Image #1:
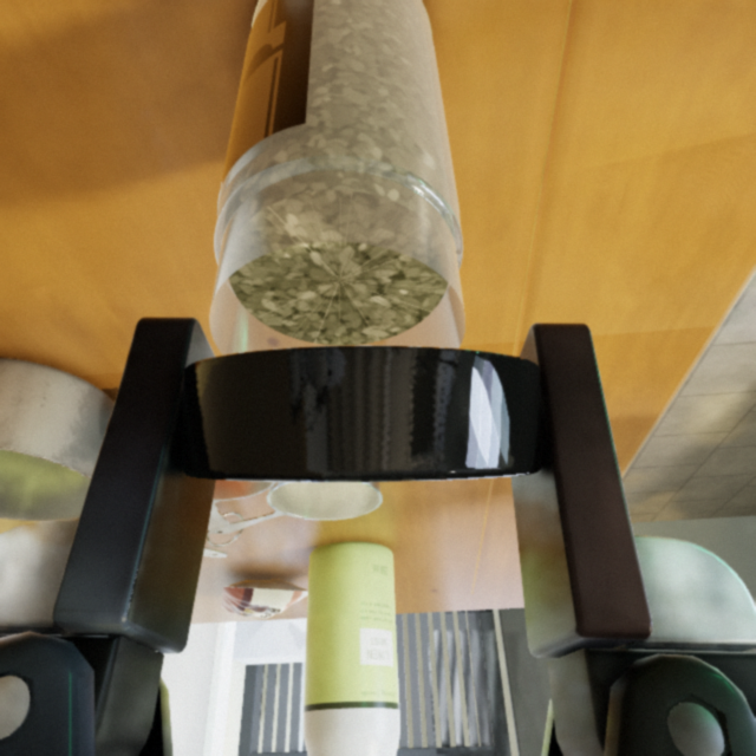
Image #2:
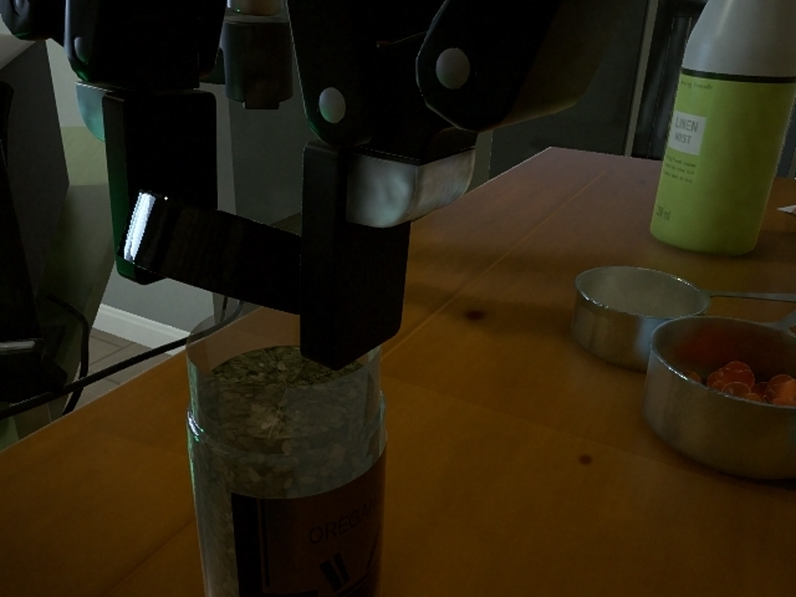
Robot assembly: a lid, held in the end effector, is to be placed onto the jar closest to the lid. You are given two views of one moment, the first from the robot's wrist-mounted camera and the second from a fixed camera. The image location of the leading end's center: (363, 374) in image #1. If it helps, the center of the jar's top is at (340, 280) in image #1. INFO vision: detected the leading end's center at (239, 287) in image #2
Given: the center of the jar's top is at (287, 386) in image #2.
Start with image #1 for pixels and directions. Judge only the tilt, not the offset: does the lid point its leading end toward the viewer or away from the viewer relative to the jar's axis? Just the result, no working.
Toward
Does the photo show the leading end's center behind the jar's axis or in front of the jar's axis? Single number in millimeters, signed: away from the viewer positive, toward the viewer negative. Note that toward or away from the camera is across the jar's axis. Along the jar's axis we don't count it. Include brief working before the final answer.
Image #1: leading end at (363, 374), jar at (340, 280)
Image #2: leading end at (239, 287), jar at (287, 386)
Let g be the gap along the axis, d the offset away from image #1's camera, and s the offset to the right in image #1
s ≈ 3.5 mm
In image #1 it looks 12.3 mm out along the axis: 0.73 g + 0.68 d - 0.02 s = 12.3
In image #2 it looks -8.3 mm across the axis (right is positive): 0.72 d - 0.7 s = -8.3
Solving: g = 24.5 mm, d = -8.1 mm
So: -8.1
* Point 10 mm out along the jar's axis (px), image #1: (339, 327)
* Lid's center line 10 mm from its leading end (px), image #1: (363, 450)
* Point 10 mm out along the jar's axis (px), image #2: (286, 344)
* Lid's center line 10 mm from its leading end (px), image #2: (254, 237)
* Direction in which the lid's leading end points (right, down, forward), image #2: [-0.29, 0.96, 0.03]
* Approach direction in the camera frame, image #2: [-0.03, 0.91, 0.41]
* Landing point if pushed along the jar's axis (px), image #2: (247, 396)
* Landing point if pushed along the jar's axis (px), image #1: (361, 244)
